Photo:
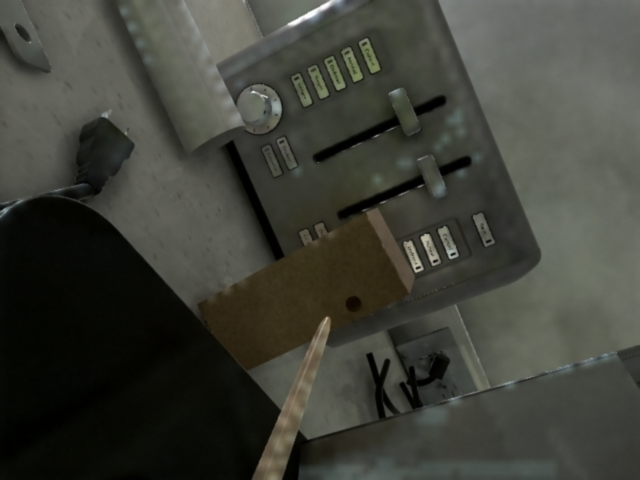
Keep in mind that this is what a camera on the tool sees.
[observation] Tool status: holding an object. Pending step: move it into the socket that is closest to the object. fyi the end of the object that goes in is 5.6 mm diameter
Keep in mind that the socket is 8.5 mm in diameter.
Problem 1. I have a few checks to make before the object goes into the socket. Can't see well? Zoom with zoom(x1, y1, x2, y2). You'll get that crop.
zoom(290, 250, 390, 350)
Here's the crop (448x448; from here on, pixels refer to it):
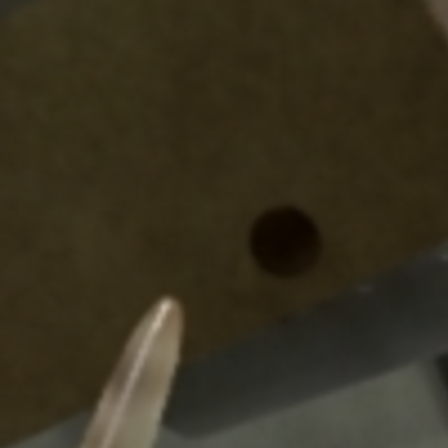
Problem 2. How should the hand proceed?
Swing the object's tail end 7° left, pivoting on its leading end. Move the object 6.6 mm right. Then guide it straight in.
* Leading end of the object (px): [169, 307]
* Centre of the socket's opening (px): [285, 242]
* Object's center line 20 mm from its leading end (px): [144, 374]
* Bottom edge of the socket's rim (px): [284, 278]
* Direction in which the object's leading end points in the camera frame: [0.13, -0.15, 0.98]
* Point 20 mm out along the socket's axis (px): [250, 290]
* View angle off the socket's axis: 18°
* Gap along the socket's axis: 30.0 mm
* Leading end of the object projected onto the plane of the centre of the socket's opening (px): [229, 234]
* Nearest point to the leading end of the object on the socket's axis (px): [231, 317]
